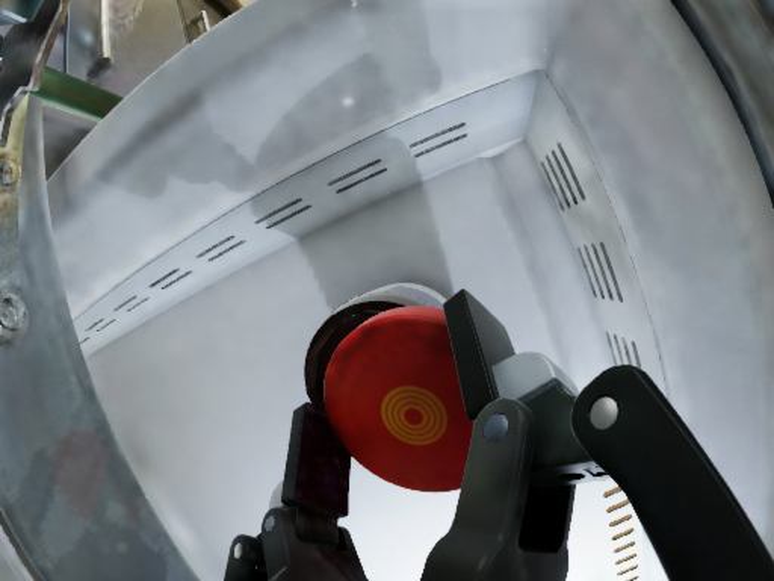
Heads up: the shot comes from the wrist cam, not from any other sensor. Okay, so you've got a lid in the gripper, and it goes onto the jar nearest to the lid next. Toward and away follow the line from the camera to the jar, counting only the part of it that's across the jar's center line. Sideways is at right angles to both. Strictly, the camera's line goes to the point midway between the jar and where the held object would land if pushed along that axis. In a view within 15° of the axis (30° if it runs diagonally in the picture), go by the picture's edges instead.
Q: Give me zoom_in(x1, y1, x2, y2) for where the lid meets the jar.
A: zoom_in(270, 130, 710, 570)
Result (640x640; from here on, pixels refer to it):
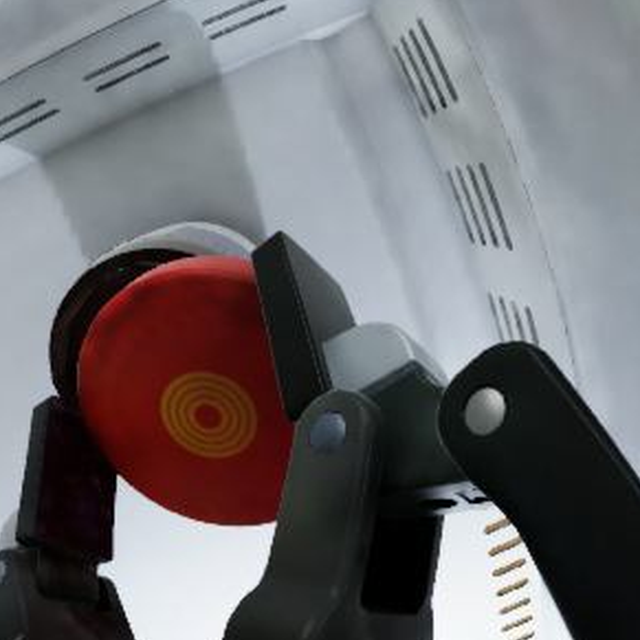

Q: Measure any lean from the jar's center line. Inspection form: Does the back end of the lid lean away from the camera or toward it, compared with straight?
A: The back end leans 12° away from the camera.

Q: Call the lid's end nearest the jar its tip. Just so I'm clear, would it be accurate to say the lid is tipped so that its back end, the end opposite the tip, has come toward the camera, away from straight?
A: No

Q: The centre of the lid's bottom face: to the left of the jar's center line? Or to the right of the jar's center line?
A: right

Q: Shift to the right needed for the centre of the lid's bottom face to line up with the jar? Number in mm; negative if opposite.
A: -17

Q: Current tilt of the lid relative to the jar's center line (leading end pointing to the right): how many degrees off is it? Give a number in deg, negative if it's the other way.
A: 6

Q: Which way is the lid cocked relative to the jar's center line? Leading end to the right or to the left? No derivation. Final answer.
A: right

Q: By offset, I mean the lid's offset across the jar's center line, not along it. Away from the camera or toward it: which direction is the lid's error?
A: Toward the camera.

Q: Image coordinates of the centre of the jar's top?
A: (152, 373)

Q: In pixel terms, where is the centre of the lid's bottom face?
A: (222, 392)

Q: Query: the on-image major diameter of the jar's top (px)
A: 216

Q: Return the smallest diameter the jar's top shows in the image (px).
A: 199

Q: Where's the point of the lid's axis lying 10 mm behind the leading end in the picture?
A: (209, 414)

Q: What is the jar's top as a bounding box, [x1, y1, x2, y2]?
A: [50, 265, 262, 469]

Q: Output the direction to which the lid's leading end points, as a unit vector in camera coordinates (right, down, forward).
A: [0.36, -0.21, 0.91]

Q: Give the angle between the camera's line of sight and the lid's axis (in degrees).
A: 33

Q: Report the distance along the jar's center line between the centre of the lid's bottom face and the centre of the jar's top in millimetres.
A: 16 mm

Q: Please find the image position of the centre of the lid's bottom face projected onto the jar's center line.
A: (137, 394)

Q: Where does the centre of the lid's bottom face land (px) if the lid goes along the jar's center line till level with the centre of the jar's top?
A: (228, 370)
